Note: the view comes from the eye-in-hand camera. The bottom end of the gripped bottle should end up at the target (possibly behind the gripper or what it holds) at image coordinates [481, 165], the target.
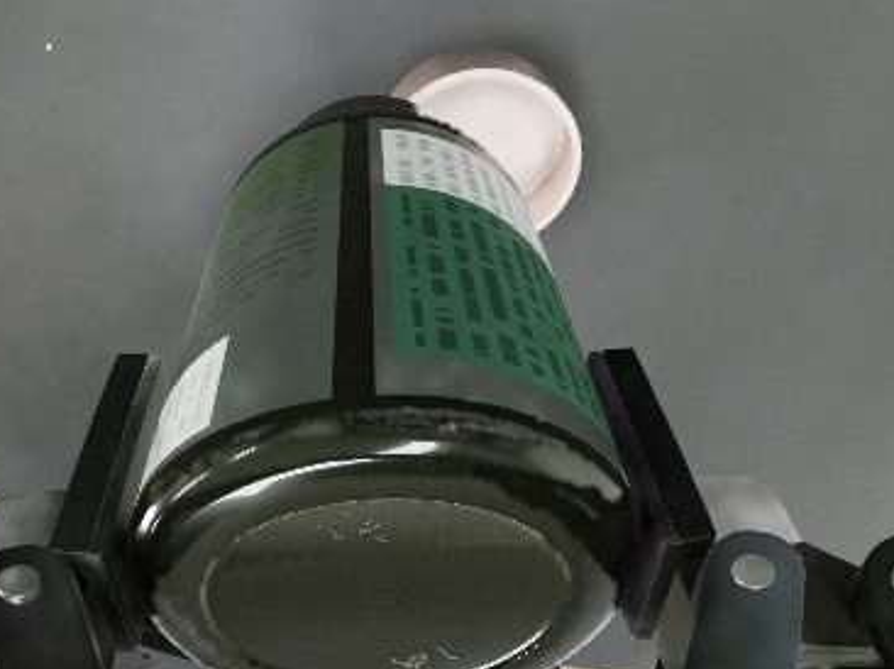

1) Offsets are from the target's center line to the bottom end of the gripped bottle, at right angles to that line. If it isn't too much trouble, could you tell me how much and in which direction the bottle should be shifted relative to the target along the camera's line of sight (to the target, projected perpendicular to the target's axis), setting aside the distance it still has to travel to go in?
7.9 mm away from the camera
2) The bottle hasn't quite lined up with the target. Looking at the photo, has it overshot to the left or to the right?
It has overshot to the left.
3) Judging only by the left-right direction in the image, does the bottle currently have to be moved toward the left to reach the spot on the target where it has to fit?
No
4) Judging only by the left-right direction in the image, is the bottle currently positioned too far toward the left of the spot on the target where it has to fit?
Yes
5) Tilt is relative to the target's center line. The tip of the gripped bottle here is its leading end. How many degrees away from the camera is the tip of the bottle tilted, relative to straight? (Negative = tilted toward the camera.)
2°
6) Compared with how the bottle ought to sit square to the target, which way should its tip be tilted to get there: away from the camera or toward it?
Toward it
